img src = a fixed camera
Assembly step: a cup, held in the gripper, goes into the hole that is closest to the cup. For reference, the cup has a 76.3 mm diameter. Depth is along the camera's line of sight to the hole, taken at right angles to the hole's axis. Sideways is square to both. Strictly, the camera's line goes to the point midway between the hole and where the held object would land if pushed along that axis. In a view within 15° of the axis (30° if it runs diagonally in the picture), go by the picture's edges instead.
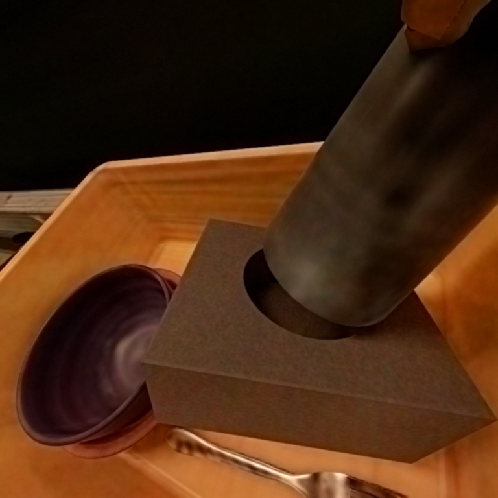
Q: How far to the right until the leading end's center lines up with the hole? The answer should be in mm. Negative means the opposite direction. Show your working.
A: Leading end at [328, 259], hole at [306, 281]
Gap along the axis ≈ 19.9 mm
Pushed straight in, it lands at [317, 285]
Its miss has a component of 11.3 px to the right
Scale that way ≈ 1.77 px/mm
Offset = 11.3 / 1.77 = 6.4 mm
So: -6.4
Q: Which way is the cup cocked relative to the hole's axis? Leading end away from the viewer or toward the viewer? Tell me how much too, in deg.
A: Away, 5°
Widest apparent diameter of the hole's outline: 135 px
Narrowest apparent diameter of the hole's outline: 87 px
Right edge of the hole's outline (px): [374, 309]
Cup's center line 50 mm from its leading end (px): [393, 179]
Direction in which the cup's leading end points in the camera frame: [-0.28, 0.66, 0.70]
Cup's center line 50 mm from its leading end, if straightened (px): [367, 166]
